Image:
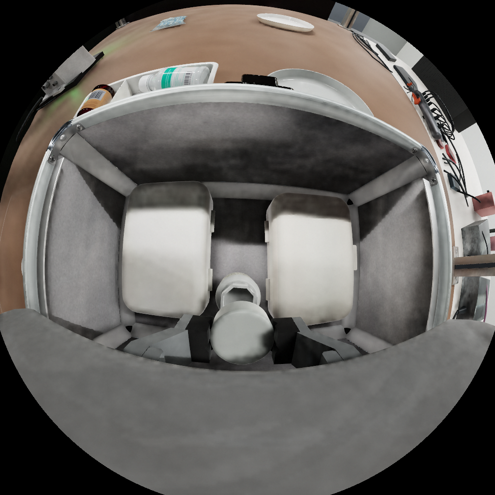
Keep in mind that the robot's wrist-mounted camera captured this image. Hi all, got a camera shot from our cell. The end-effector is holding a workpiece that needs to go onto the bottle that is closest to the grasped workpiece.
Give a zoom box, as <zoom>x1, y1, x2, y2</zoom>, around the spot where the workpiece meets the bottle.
<zoom>190, 260, 300, 370</zoom>
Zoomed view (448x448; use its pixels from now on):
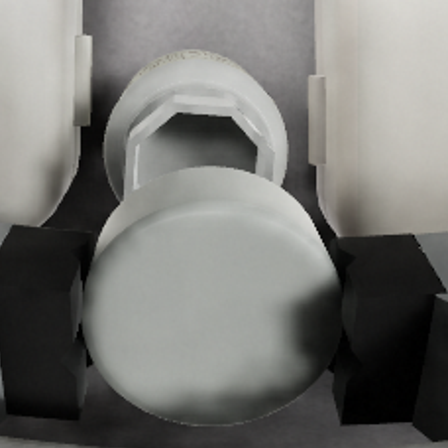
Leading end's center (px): (209, 273)
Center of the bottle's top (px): (198, 177)
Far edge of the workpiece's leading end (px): (221, 368)
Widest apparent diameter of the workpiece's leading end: 230 px
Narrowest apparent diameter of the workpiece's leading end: 202 px
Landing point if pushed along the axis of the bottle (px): (203, 227)
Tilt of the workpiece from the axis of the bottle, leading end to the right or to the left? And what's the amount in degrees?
Right, 1 degree
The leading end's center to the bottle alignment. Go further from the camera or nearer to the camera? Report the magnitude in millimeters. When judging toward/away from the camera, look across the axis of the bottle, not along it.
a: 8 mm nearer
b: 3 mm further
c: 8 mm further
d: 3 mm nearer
a
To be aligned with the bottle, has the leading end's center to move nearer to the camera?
Yes
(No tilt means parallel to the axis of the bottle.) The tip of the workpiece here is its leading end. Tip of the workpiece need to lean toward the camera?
No
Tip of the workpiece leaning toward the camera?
Yes
